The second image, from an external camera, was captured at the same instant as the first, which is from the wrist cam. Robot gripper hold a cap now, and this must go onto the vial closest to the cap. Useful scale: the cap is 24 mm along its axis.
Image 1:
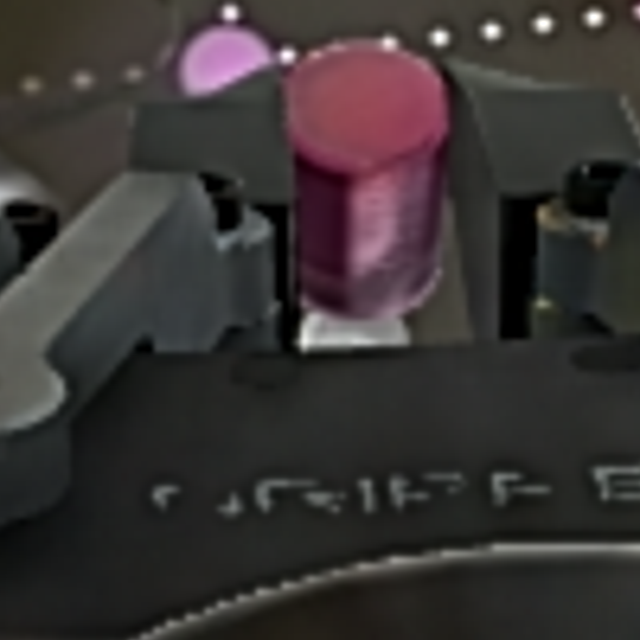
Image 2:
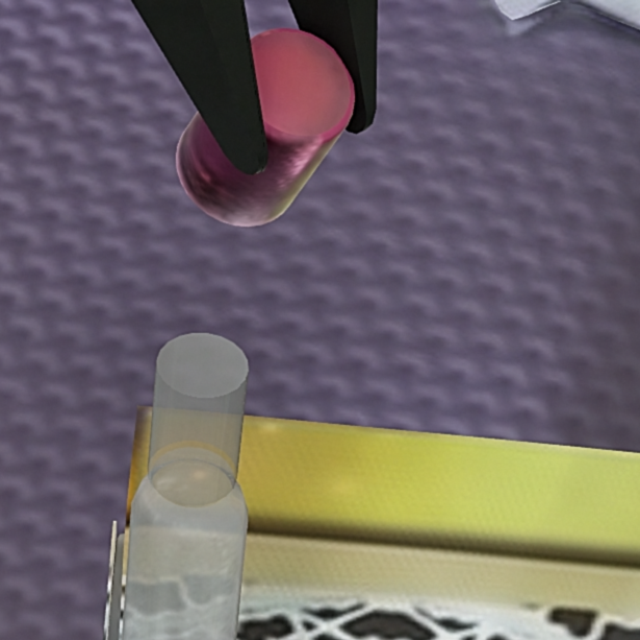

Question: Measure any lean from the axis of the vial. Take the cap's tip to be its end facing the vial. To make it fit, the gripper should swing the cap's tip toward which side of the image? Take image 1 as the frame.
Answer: Left
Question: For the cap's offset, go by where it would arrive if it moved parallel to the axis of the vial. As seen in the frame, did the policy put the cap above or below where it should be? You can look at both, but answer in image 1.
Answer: Above
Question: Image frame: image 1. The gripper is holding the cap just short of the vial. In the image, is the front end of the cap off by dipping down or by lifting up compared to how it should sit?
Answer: down
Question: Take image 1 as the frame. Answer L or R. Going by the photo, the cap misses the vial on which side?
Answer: L
